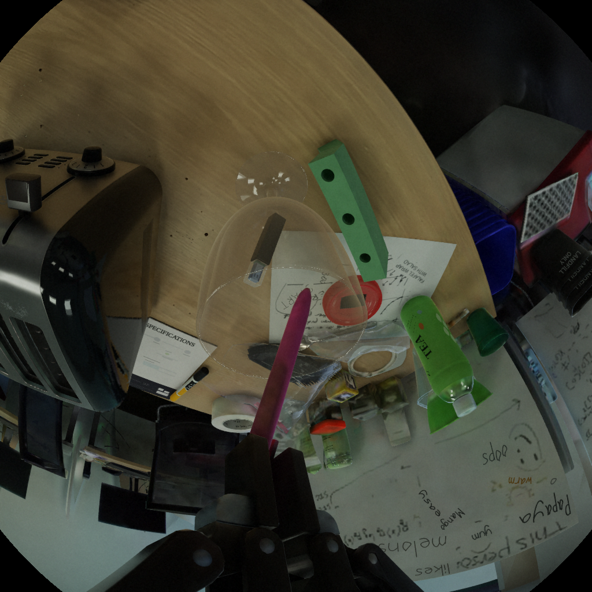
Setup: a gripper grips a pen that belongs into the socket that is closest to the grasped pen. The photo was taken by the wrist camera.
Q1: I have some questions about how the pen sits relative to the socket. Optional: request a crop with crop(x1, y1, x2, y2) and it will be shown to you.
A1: crop(210, 180, 400, 370)
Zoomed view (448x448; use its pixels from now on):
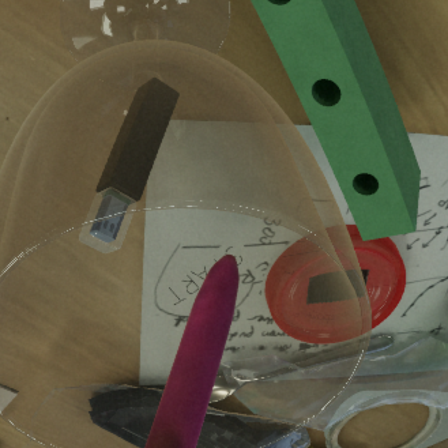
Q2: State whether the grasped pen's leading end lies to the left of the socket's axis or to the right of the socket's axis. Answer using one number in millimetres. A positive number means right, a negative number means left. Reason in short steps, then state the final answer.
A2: Leading end at [230, 256], socket at [326, 92]
Gap along the axis ≈ 101.0 mm
Pushed straight in, it lands at [306, 79]
Its miss has a component of 23.6 px left
Scale that way ≈ 2.65 px/mm
Offset = 23.6 / 2.65 = 8.9 mm
Final answer: -8.9
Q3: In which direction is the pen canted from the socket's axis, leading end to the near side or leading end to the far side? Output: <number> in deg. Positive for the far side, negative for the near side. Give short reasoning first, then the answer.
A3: Leading end at [230, 256]
50 mm back along its center line: [176, 431]
If it were straight, that would be at [158, 421]
The difference has a component of 3.9 px to the far side
At about 2.24 px/mm, that's 3.9 / 2.24 = 1.7 mm
Its rear end leans asin(1.7 / 50) = 2° that way, so its leading end points to the near side
Final answer: -2
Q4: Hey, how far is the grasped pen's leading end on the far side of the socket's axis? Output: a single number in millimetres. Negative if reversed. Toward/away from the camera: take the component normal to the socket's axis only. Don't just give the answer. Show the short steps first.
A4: Leading end at [230, 256], socket at [326, 92]
Gap along the axis ≈ 101.0 mm
Pushed straight in, it lands at [306, 79]
Its miss has a component of 4.9 px to the near side
Scale that way ≈ 2.29 px/mm
Offset = 4.9 / 2.29 = 2.1 mm
Final answer: -2.1
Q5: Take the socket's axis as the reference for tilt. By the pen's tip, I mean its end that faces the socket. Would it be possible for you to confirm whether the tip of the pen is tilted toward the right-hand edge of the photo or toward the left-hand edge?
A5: It is tilted toward the left-hand edge.
